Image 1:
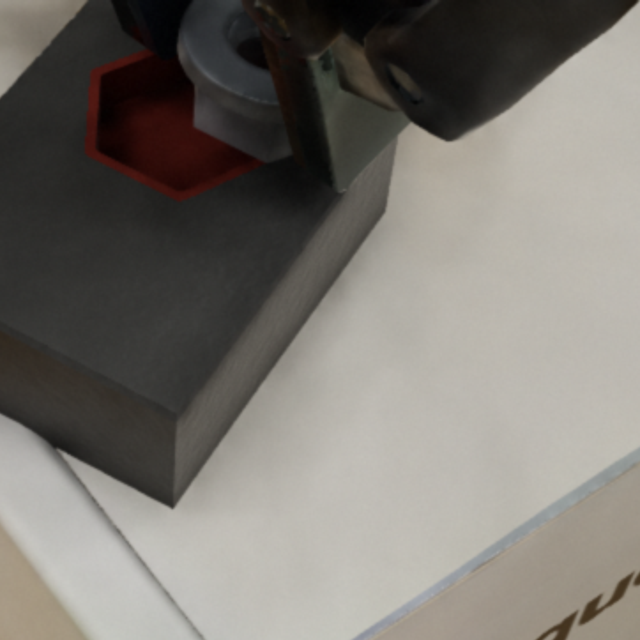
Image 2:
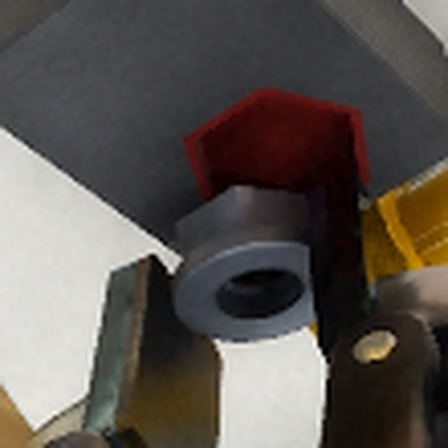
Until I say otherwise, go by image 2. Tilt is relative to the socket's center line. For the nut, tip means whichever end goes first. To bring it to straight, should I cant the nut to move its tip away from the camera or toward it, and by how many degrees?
Tip away from the camera, 5°
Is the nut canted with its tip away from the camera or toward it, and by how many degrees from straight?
Tip toward the camera, 5°
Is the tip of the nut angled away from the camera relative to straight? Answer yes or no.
no
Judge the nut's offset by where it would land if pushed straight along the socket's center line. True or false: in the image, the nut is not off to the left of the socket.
False
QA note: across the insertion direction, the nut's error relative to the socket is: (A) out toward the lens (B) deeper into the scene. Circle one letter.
B
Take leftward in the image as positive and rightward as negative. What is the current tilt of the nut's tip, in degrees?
4°
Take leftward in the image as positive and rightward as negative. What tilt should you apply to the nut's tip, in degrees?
-4°
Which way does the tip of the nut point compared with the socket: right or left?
Left
